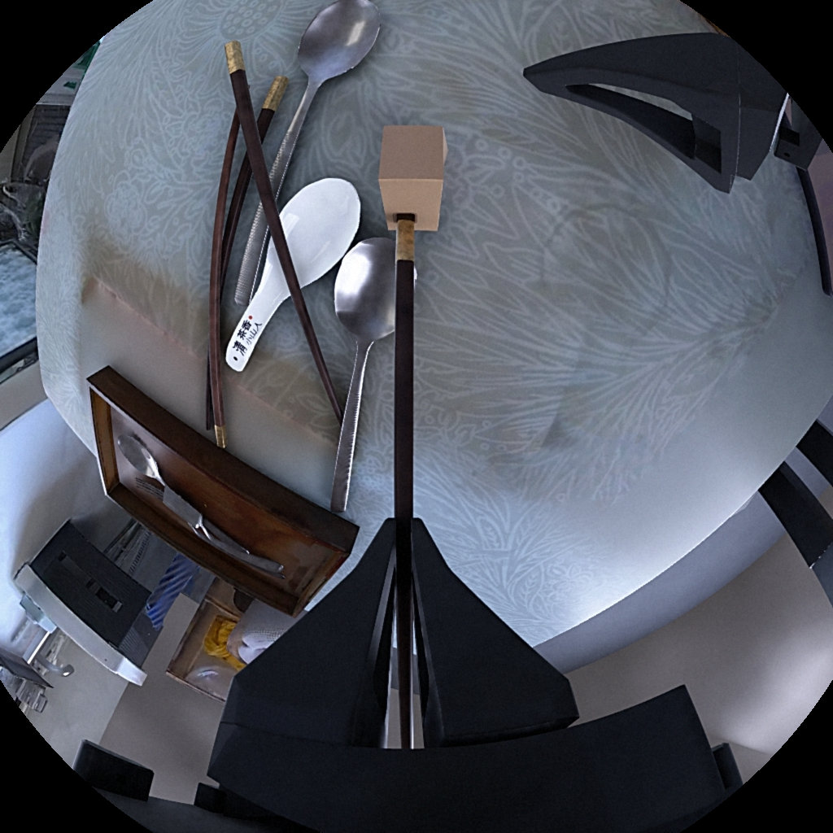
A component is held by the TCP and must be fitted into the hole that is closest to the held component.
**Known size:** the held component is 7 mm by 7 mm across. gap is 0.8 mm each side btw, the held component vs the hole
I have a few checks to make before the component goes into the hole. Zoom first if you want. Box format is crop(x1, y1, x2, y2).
crop(360, 200, 460, 300)
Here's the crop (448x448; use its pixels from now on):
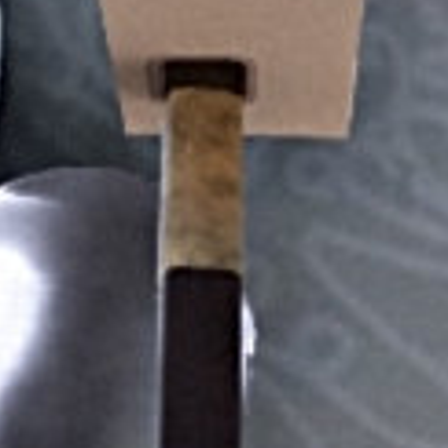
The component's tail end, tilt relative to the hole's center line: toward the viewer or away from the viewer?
Toward
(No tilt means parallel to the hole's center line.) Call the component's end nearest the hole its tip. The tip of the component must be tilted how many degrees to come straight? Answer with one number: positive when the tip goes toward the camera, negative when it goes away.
+13°
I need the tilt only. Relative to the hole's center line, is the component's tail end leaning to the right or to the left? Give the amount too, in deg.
Right, 1°
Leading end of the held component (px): [202, 106]
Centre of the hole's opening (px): [202, 81]
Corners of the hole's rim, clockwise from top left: [153, 59], [247, 59], [248, 102], [159, 101]
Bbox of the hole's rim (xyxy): [153, 59, 248, 102]
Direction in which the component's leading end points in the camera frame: [0.00, -0.99, 0.16]
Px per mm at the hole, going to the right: 10.7
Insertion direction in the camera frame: [0.03, -1.00, -0.07]
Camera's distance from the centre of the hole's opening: 15.1 cm
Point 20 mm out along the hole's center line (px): [194, 267]
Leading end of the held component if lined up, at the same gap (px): [201, 105]
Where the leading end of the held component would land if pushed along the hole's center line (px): [204, 82]
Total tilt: 14°
